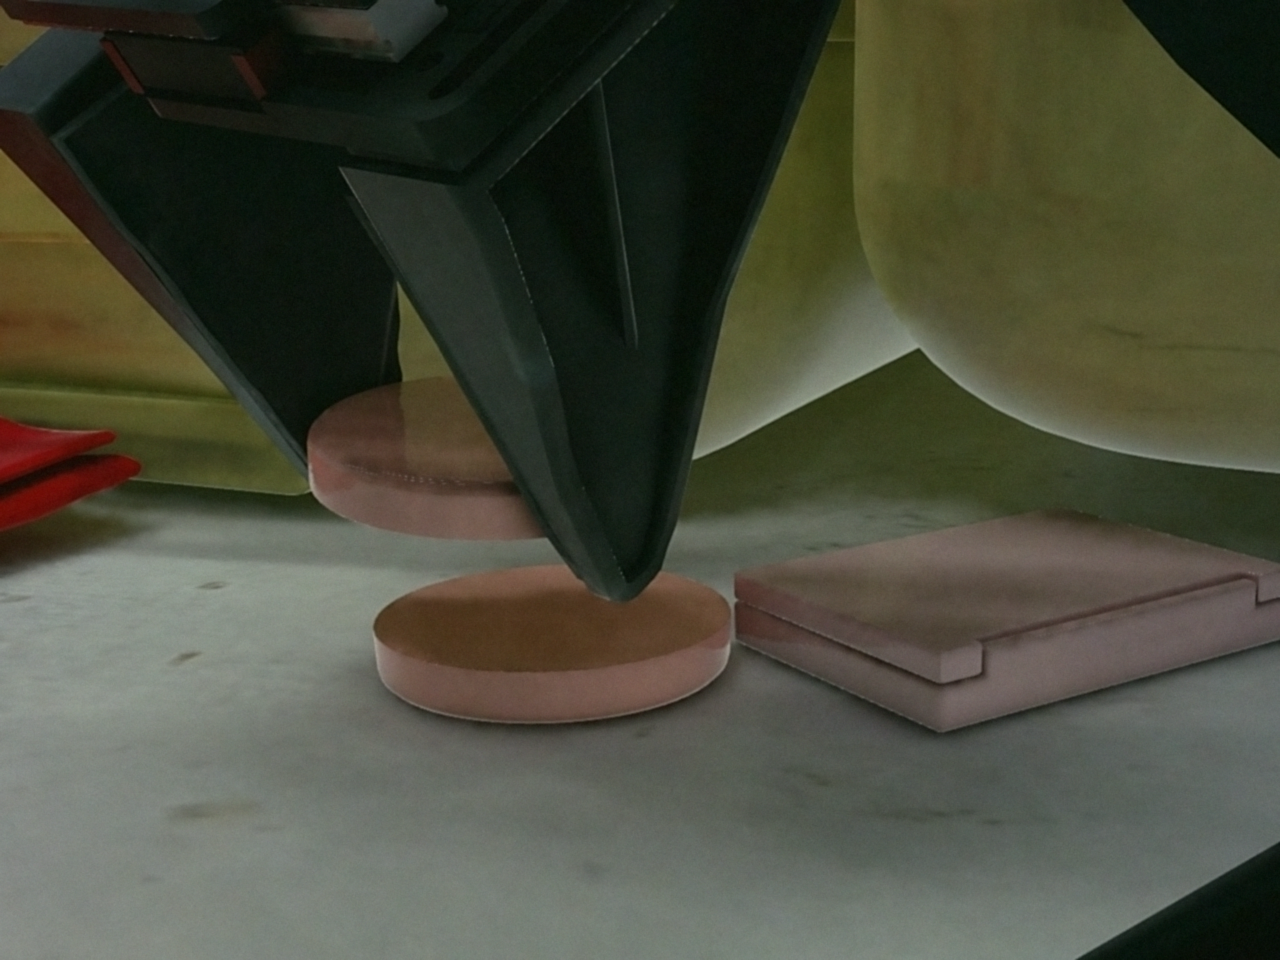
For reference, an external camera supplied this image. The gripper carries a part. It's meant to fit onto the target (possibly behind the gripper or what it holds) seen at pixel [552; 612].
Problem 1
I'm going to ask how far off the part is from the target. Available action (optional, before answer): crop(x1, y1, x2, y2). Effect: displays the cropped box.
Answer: crop(120, 220, 850, 950)
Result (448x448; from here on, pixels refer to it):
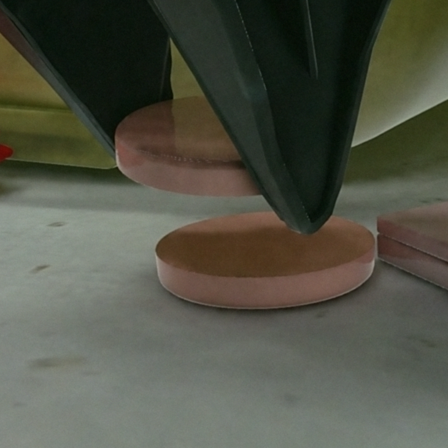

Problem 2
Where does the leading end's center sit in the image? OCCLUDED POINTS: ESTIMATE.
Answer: (232, 155)

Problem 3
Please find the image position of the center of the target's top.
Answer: (265, 240)

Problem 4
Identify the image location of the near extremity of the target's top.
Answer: (268, 277)

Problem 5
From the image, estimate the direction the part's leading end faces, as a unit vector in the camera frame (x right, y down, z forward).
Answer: [-0.01, 0.94, 0.33]

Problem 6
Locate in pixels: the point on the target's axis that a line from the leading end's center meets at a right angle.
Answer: (261, 148)

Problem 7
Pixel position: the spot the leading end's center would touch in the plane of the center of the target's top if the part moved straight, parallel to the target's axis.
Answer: (237, 250)

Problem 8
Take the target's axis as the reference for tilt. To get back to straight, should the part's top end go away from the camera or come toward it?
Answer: Away

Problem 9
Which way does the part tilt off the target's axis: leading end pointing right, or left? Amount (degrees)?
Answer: Left, 2°

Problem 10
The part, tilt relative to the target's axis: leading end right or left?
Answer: Left

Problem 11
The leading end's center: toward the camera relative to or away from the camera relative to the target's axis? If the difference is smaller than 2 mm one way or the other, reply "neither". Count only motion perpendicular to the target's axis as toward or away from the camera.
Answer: Toward

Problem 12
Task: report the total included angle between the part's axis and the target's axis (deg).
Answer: 7°
